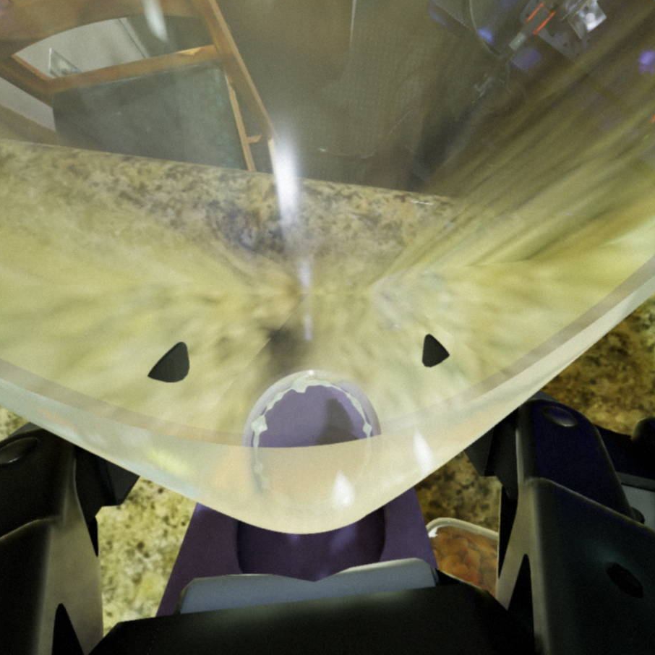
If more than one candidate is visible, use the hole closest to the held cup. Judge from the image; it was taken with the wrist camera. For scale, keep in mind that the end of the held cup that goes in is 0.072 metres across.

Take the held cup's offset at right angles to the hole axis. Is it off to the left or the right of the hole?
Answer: right
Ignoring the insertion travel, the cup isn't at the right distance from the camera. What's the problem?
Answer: It's too far from the camera.
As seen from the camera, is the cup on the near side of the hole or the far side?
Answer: far
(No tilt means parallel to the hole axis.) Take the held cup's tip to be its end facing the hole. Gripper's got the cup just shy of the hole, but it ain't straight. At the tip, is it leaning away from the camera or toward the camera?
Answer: Away
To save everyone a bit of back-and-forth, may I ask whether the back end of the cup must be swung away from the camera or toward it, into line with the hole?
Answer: Away
